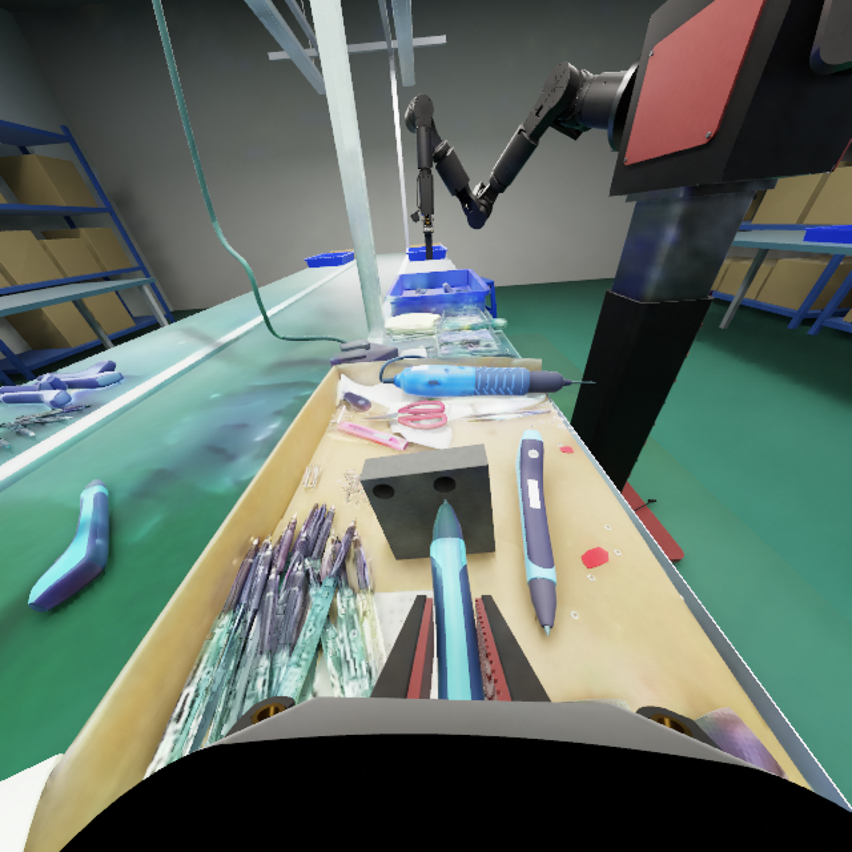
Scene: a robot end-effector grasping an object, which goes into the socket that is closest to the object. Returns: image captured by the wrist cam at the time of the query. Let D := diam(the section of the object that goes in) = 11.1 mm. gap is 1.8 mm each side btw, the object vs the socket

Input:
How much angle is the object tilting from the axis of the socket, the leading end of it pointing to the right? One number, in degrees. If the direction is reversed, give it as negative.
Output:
0.2
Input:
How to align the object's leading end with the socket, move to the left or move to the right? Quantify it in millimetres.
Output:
0.0 mm
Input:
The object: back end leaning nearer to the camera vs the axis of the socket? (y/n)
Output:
no
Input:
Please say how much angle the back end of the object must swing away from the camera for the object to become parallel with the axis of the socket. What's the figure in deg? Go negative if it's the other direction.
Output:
-4.1
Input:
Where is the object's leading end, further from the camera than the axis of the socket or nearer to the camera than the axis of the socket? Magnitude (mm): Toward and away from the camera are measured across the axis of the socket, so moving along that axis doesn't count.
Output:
9.9 mm further
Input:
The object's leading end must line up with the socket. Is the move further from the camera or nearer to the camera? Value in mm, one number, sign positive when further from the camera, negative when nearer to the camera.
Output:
-9.9
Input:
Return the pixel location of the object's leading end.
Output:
x=445, y=499
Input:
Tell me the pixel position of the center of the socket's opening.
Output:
x=444, y=484
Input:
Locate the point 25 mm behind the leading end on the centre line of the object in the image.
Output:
x=446, y=535
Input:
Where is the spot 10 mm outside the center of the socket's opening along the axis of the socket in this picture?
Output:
x=445, y=497
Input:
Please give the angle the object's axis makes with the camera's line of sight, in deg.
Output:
54.0
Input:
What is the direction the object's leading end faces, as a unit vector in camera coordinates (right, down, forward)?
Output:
[0.02, -0.64, 0.77]
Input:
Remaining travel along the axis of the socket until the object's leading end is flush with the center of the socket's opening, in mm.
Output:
3.8 mm
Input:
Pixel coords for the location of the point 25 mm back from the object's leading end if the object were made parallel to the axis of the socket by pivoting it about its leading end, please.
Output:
x=446, y=534
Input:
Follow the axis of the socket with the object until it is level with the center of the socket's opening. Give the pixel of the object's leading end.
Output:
x=445, y=495
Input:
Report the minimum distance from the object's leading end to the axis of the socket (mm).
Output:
9.9
